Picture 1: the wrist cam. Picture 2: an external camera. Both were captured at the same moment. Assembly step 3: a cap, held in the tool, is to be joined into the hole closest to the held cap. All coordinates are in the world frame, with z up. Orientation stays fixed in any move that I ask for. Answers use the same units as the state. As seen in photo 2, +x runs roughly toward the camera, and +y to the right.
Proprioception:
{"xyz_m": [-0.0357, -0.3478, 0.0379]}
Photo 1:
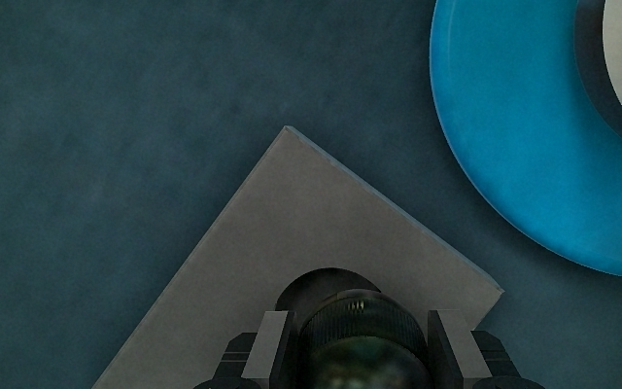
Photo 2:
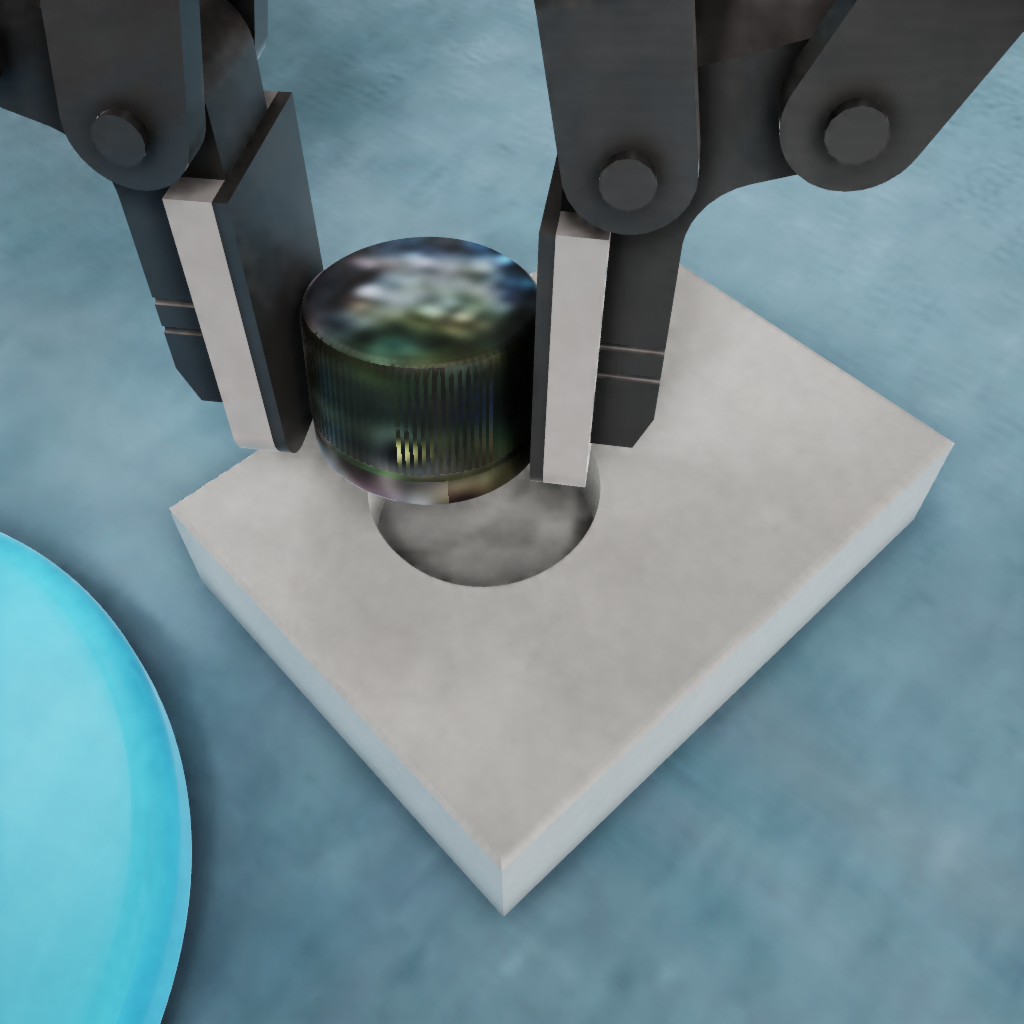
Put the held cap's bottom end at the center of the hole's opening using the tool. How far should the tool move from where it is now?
[0.0012, 0.0067, -0.0100]
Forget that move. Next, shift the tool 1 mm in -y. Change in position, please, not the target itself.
[0.0000, -0.0010, 0.0000]
